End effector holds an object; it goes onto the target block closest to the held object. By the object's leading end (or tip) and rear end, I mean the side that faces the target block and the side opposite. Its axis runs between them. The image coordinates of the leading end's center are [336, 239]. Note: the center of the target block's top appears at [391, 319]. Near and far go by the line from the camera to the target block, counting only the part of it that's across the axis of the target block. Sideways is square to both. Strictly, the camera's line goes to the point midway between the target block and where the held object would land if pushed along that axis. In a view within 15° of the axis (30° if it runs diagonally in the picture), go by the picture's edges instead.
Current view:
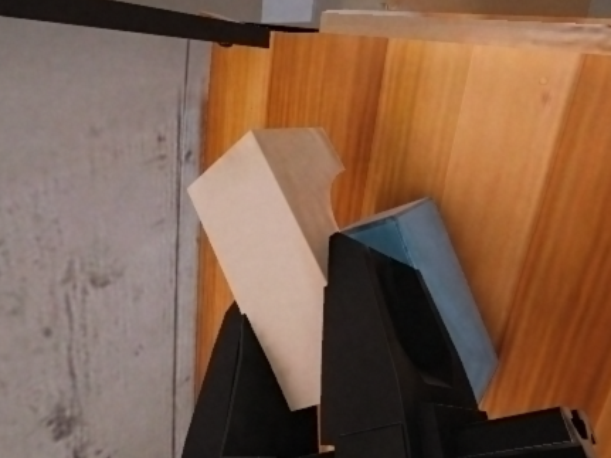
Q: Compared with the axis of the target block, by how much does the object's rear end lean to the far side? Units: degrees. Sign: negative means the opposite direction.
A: -5
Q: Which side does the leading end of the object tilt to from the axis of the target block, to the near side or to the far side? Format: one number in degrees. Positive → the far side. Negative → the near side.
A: 5
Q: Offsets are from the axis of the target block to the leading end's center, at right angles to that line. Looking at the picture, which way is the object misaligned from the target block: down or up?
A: Up
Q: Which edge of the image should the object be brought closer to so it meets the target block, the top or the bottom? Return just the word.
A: bottom
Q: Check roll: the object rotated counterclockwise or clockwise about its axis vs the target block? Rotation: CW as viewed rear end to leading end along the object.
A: counterclockwise
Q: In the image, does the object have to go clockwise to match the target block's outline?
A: Yes.
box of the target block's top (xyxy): [324, 214, 474, 420]
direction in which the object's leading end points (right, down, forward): [0.54, -0.09, 0.84]
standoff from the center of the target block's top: 11.0 mm
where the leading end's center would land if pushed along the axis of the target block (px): [356, 229]
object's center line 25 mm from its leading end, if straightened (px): [274, 270]
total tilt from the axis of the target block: 5°
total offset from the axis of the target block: 29.6 mm
